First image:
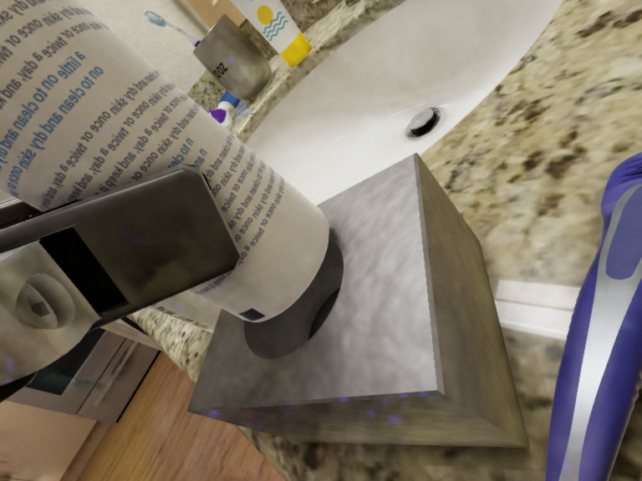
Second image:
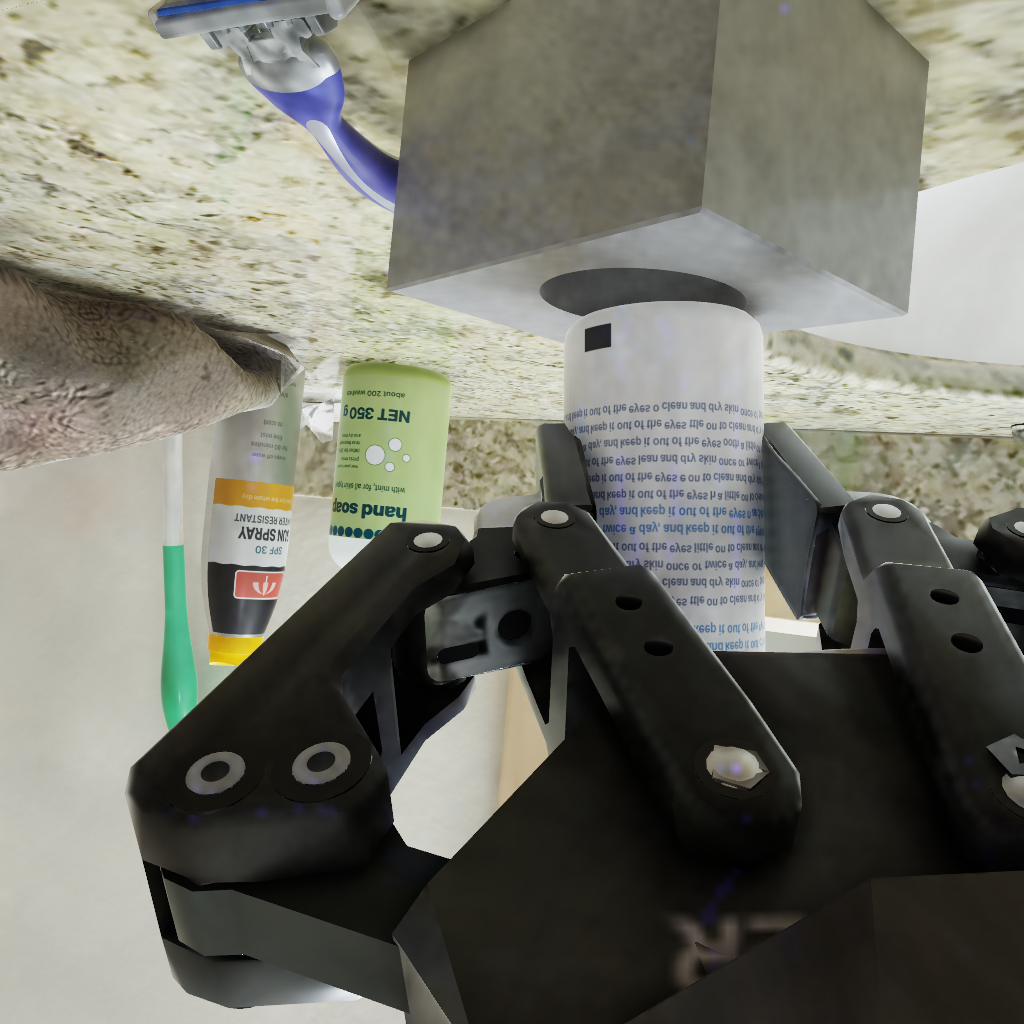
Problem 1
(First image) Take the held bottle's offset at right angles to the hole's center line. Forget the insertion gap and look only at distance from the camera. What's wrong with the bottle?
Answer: Too far from the camera.
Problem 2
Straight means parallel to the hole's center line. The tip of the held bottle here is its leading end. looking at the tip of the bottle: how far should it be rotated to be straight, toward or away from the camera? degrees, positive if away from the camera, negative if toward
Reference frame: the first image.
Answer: +5°
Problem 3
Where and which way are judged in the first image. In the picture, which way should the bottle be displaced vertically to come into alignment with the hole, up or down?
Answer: Down
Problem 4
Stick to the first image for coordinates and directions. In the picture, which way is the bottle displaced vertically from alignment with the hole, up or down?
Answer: Up
